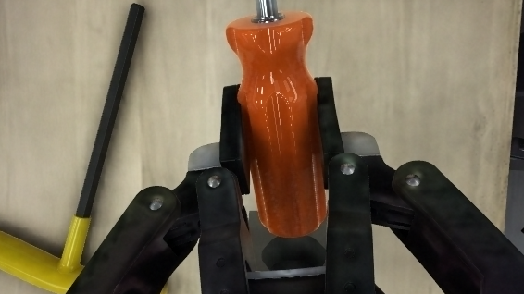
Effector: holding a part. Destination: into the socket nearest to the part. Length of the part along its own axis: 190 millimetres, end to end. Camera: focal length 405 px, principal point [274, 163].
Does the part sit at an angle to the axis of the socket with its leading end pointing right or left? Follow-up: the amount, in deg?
Right, 5 deg
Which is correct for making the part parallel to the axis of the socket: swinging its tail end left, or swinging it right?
Right
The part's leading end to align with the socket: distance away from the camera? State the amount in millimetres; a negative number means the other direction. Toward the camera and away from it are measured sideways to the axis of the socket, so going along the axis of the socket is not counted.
0.0
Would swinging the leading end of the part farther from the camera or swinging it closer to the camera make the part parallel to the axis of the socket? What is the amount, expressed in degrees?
Closer, 1 deg
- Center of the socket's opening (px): [294, 254]
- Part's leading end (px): [293, 220]
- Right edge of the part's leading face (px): [324, 217]
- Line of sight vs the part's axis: 52 deg
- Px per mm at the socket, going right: 2.2
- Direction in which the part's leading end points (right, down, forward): [0.12, 0.86, 0.50]
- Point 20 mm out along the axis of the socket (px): [294, 220]
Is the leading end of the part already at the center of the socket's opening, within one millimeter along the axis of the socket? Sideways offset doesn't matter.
No
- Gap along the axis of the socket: 20.1 mm
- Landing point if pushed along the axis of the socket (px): [293, 254]
